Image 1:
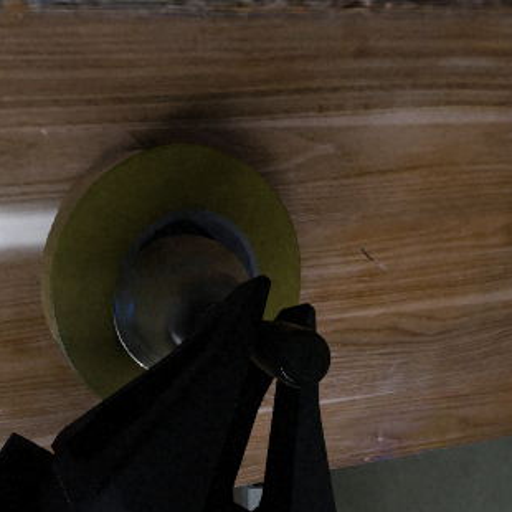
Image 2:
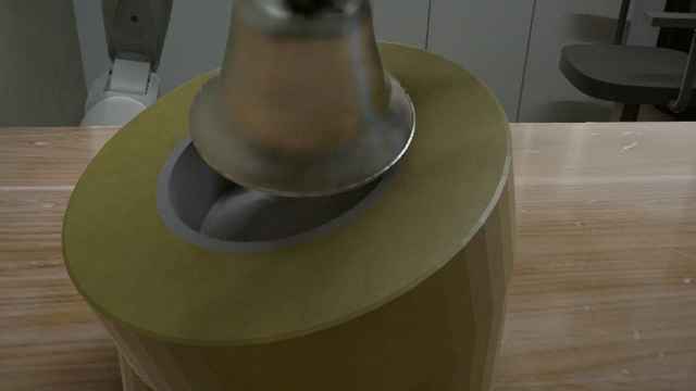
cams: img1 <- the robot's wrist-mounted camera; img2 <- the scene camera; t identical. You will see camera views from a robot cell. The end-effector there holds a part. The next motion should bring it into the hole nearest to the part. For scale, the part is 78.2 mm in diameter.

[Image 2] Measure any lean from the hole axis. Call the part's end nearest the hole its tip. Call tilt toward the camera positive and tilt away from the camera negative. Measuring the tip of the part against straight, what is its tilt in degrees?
-9°

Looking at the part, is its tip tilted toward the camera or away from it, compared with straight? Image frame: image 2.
away

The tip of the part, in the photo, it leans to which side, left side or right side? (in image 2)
left

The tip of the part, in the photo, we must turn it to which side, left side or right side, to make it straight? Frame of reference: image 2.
right

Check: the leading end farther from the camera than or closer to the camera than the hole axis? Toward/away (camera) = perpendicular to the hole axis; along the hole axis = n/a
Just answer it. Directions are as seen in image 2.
farther

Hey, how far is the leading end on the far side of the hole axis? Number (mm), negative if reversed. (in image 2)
+4.7

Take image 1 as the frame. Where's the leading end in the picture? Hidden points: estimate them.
(185, 307)

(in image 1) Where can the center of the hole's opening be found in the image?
(194, 290)

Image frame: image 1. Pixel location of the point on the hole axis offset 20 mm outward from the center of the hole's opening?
(212, 295)

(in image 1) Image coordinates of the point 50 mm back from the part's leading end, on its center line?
(211, 318)

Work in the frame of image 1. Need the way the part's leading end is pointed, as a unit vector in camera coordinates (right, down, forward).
[-0.20, -0.07, 0.98]

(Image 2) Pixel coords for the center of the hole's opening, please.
(280, 157)

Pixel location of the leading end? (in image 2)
(303, 116)

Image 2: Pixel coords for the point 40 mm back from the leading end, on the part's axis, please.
(302, 17)

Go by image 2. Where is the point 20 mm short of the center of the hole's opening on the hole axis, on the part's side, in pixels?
(264, 111)

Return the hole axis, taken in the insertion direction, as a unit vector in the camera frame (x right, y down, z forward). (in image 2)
[0.20, 0.73, 0.65]

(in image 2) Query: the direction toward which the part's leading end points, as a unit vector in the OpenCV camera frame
[-0.04, 0.68, 0.73]

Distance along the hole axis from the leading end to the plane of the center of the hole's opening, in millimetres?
10.2 mm

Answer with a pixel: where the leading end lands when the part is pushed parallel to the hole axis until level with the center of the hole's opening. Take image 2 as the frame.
(310, 139)

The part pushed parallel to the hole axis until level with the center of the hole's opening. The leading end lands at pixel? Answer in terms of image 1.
(177, 303)

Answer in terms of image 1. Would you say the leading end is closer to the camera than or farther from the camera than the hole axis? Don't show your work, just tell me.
closer

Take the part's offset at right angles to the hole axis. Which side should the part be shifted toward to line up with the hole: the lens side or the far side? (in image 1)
the far side
